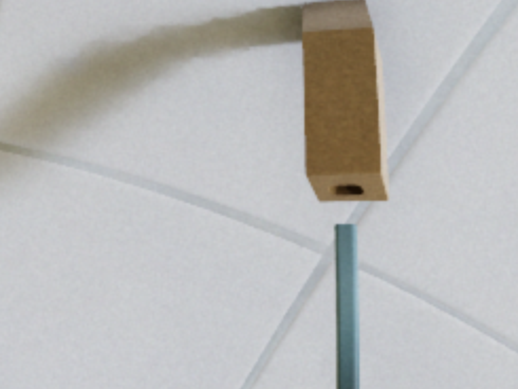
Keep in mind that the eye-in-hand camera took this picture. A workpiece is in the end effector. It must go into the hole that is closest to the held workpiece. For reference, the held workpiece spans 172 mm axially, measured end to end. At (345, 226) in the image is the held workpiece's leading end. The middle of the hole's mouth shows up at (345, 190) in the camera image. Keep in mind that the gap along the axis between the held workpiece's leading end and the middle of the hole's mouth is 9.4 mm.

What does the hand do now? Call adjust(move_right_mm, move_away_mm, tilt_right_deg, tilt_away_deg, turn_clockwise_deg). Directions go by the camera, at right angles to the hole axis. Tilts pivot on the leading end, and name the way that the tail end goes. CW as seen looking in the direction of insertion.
adjust(0.2, 1.9, -1, -1, 0)

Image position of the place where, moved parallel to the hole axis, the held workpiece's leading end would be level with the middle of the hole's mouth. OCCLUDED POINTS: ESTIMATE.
(344, 186)

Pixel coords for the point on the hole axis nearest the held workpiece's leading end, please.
(346, 229)

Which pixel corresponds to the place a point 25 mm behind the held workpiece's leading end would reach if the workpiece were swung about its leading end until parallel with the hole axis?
(346, 341)

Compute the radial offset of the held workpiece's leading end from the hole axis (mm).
1.9 mm
